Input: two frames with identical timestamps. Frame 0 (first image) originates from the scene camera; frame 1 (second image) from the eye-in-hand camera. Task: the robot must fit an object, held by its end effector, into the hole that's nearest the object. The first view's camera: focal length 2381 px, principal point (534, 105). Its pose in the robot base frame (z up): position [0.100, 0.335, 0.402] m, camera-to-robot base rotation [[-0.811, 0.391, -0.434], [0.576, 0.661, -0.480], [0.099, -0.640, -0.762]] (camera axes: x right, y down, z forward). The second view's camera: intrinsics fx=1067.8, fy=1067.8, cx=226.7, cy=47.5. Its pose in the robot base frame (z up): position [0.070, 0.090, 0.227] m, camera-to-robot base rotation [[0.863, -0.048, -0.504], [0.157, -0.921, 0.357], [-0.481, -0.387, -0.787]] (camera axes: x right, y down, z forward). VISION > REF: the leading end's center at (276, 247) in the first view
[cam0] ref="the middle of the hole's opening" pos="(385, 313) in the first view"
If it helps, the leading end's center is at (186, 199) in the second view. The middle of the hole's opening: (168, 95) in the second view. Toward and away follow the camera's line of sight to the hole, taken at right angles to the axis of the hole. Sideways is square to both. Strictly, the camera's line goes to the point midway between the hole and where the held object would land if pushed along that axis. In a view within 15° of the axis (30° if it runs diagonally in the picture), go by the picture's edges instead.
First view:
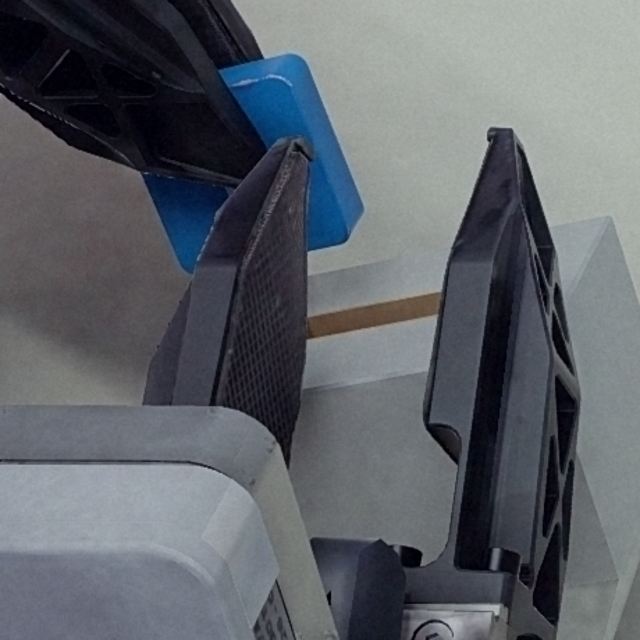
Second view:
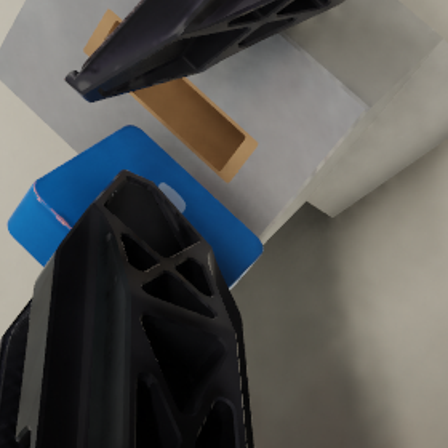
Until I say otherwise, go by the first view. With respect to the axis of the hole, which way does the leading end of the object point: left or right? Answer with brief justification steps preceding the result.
Leading end at (276, 247)
10 mm back along its center line: (255, 196)
If it were straight, that would be at (257, 194)
The difference has a component of 2.4 px left
At about 5.97 px/mm, that's 2.4 / 5.97 = 0.4 mm
Its back end leans asin(0.4 / 10) = 2° that way, so its leading end points right
So: right
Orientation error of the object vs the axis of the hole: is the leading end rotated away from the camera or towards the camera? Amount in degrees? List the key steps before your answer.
Leading end at (276, 247)
10 mm back along its center line: (255, 196)
If it were straight, that would be at (257, 194)
The difference has a component of 1.1 px towards the camera
At about 1.62 px/mm, that's 1.1 / 1.62 = 0.7 mm
Its back end leans asin(0.7 / 10) = 4° that way, so its leading end points away from the camera
So: 4° away
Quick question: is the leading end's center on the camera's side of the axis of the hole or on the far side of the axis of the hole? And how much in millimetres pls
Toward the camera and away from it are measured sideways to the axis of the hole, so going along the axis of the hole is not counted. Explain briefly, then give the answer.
The first view: leading end at (276, 247), hole at (385, 313)
The second view: leading end at (186, 199), hole at (168, 95)
Let g be the gap along the axis, d the offset away from the first view's camera, and s the offset to the right in the first view
s ≈ -13.5 mm
In the first view it looks 16.6 mm out along the axis: 0.94 g + 0.33 d + 0.01 s = 16.6
In the second view it looks 17.0 mm across the axis (down is positive): 0.69 d - 0.72 s = 17.0
Solving: g = 14.1 mm, d = 10.6 mm
So: 10.6 mm to the far side
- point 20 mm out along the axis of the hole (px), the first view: (347, 205)
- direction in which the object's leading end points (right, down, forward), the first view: [0.32, 0.88, 0.34]
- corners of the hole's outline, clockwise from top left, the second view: (116, 19), (246, 136), (219, 172), (93, 56)
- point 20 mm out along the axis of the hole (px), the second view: (107, 134)
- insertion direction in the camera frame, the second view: [0.47, -0.29, 0.83]
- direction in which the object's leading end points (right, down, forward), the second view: [0.42, -0.24, 0.87]
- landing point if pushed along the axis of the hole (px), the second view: (224, 168)
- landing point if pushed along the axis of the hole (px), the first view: (303, 321)
